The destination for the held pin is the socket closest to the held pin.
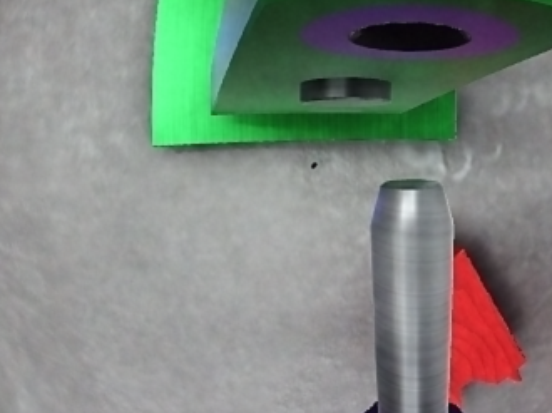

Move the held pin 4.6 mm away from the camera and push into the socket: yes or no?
No. That move goes the wrong way. Move the held pin 4.6 mm towards the camera. Then slide it straight in.
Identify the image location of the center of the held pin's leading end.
(411, 182)
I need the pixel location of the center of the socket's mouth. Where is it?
(409, 37)
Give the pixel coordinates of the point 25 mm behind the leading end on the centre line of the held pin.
(412, 402)
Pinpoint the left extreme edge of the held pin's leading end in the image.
(376, 182)
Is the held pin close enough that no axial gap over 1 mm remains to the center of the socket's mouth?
no
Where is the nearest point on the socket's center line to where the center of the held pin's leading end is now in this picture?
(410, 189)
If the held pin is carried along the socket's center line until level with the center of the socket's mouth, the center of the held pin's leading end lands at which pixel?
(410, 48)
